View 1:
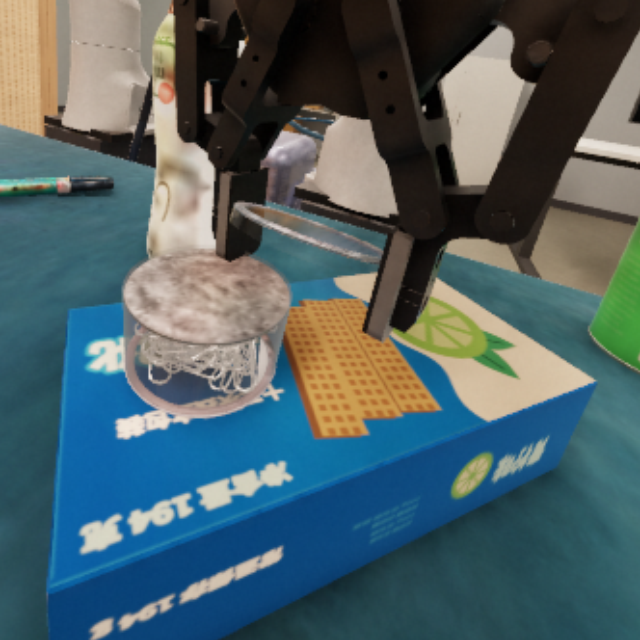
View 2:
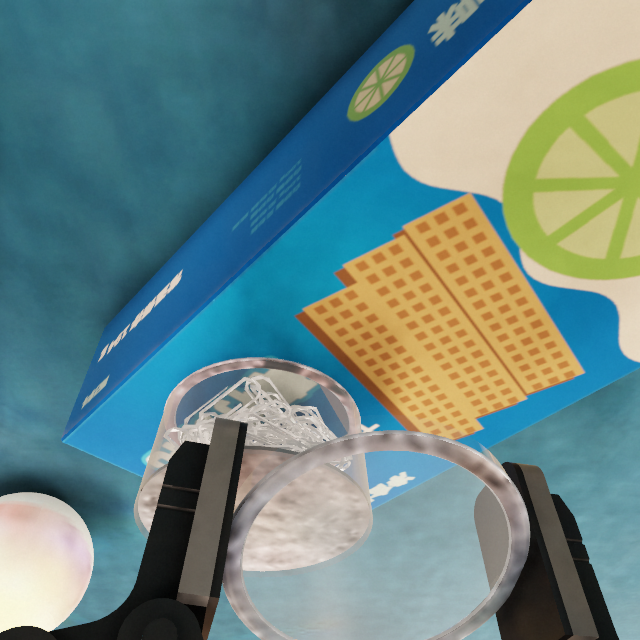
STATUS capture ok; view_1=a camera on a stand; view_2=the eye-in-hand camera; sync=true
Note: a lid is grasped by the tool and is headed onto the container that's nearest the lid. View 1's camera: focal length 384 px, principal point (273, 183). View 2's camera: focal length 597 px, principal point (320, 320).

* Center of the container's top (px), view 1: (210, 286)
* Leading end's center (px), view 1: (307, 245)
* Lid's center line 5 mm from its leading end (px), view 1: (312, 232)
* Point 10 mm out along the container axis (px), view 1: (213, 261)
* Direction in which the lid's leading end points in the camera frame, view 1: [-0.33, 0.95, 0.03]
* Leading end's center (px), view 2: (372, 540)
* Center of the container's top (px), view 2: (254, 518)
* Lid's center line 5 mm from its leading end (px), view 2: (376, 559)
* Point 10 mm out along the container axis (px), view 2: (251, 557)
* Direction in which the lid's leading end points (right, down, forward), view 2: [-0.08, -0.41, 0.91]
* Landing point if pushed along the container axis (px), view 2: (367, 469)
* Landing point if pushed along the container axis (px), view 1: (300, 284)

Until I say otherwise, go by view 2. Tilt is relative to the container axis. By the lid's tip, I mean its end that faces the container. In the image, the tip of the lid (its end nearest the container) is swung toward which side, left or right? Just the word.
left

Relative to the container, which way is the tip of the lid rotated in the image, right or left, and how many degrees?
Left, 4.2 degrees

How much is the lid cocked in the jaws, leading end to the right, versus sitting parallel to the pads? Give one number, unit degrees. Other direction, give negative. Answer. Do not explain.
-0.8

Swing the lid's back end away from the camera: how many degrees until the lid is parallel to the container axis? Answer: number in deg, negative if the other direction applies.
17.9

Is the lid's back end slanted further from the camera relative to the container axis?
No

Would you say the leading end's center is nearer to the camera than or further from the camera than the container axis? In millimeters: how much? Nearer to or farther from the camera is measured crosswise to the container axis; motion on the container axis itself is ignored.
21.4 mm nearer

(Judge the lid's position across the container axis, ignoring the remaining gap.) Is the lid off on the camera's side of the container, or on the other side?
the camera's side

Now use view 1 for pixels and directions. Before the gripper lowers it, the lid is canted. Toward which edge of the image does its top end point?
Right

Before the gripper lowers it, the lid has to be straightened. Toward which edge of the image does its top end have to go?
Left
